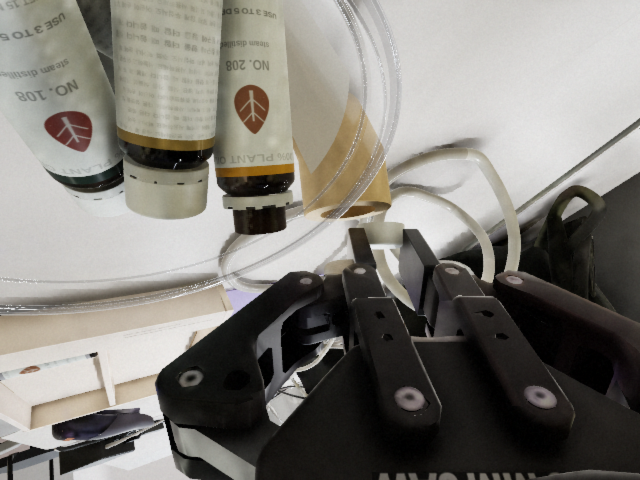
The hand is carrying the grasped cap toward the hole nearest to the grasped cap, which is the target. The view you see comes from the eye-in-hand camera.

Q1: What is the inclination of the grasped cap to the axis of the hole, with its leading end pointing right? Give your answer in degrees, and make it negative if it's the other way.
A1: 7
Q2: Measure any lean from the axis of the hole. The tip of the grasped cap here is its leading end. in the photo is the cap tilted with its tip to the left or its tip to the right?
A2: right
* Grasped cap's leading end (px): (380, 225)
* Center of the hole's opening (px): (347, 212)
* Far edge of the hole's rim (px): (349, 217)
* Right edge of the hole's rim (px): (375, 208)
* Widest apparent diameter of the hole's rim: 55 px
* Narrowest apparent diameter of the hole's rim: 11 px
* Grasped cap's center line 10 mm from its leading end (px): (380, 246)
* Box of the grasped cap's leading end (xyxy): [356, 221, 404, 228]
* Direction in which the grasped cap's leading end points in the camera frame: [0.00, -0.99, 0.12]
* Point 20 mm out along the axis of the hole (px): (353, 254)
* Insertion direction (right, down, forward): [-0.11, -0.98, 0.14]
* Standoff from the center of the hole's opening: 8 mm
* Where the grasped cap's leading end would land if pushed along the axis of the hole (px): (378, 208)
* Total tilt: 7 degrees
